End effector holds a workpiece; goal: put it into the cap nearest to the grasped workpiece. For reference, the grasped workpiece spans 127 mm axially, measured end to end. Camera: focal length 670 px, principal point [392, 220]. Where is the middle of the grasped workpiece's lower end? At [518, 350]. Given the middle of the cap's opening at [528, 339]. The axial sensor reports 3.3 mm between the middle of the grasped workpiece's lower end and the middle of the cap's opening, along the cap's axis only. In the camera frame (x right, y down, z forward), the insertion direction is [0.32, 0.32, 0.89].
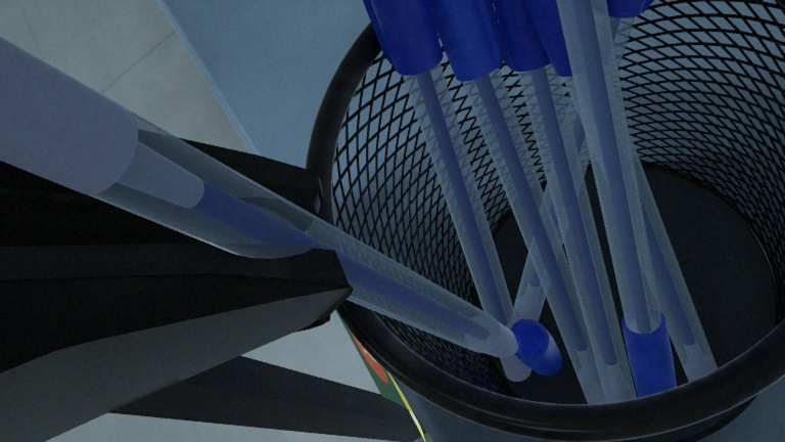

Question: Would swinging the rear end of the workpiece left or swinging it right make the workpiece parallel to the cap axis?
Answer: Right

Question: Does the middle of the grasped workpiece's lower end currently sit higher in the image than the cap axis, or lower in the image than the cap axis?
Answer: Lower

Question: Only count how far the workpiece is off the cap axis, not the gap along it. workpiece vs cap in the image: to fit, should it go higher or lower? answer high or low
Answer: high

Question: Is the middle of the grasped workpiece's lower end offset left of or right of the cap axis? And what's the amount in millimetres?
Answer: Left, 2 mm

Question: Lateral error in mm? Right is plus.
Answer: -2 mm

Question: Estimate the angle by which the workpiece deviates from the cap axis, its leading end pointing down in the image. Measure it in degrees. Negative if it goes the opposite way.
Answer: 0

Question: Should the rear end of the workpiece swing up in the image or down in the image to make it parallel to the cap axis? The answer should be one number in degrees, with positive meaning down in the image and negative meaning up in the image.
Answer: 0

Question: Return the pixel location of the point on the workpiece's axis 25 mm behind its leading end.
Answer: [481, 332]

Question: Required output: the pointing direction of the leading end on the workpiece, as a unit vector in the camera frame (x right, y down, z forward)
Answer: [0.44, 0.30, 0.85]

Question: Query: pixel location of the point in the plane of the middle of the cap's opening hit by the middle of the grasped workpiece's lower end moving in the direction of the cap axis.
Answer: [521, 352]

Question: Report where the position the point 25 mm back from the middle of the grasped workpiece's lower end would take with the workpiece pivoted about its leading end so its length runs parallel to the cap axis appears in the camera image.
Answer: [498, 331]
